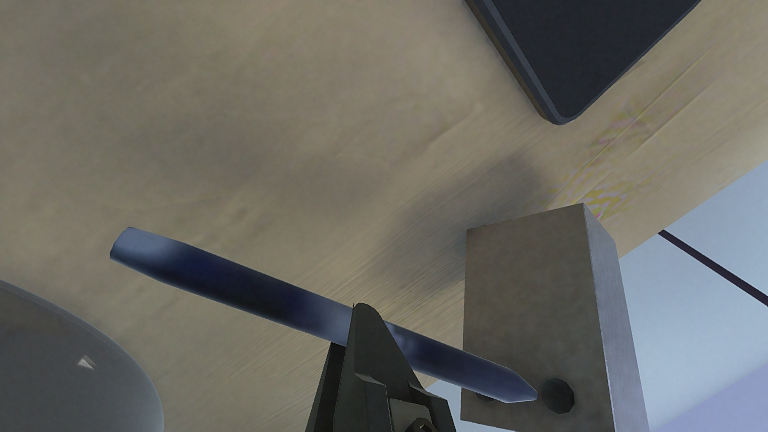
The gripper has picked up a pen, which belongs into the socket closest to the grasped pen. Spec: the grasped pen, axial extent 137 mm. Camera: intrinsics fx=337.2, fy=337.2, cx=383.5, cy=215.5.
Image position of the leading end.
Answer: (534, 395)

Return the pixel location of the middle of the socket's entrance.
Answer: (557, 395)

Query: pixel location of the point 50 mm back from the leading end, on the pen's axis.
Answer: (418, 352)

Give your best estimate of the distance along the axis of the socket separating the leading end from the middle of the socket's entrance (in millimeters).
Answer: 16.7 mm

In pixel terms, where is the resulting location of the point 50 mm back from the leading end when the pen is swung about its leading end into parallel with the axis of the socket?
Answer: (455, 377)

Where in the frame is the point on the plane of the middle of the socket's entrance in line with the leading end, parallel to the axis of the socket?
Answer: (552, 399)

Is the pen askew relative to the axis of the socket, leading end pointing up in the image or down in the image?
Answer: Down

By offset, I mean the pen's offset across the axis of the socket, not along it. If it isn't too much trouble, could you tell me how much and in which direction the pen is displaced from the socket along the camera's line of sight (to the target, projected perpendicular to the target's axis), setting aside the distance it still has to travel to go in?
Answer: 1.7 mm away from the camera

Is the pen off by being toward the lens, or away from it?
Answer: Away from the lens, 1.7 mm.

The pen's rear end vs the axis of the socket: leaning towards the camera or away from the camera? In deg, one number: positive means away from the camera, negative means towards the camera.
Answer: 19
